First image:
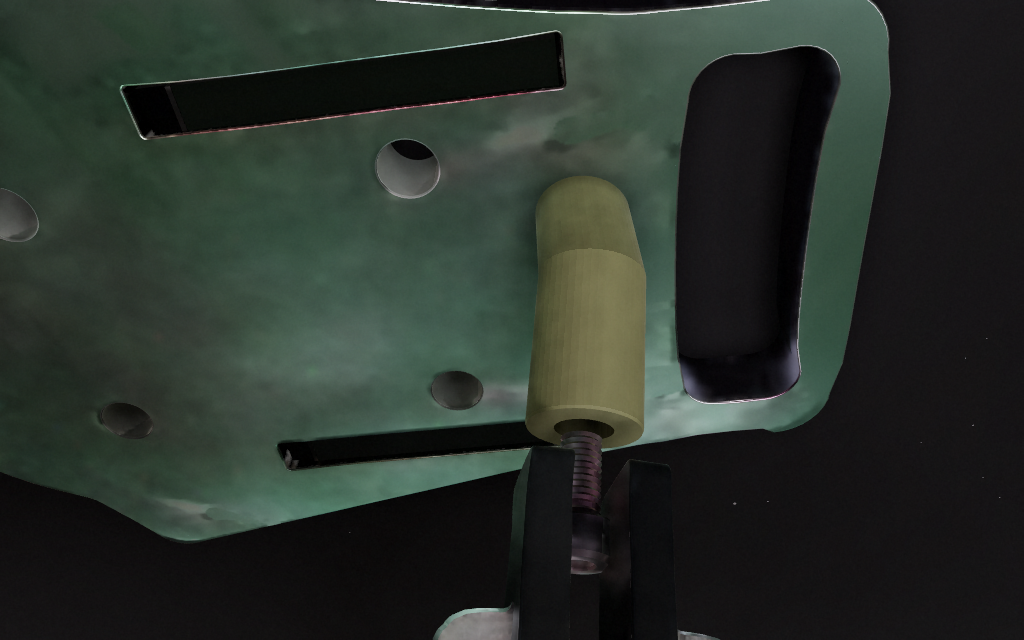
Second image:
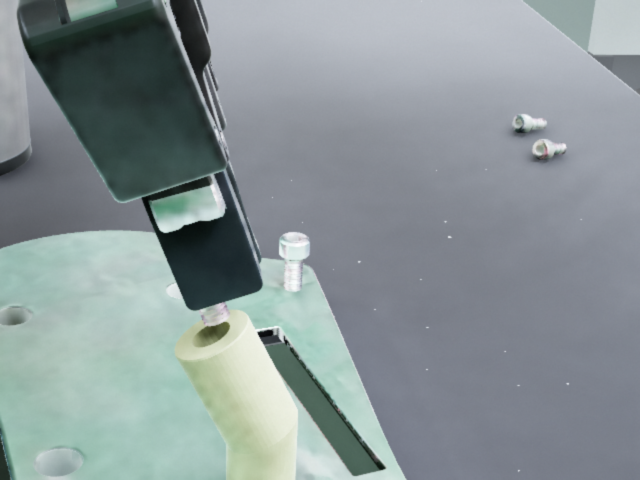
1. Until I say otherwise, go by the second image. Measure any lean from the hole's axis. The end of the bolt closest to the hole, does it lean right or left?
It leans left.

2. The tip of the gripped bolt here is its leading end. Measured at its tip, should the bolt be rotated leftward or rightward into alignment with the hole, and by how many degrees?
Rightward, 5.1°

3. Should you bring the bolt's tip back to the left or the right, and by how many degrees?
The right, 5.1°

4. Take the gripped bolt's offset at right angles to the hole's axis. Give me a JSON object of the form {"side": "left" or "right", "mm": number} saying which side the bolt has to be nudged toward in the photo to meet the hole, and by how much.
{"side": "left", "mm": 3.6}

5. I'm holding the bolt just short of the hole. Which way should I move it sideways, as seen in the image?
Left.

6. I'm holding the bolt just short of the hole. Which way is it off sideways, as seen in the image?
Right.
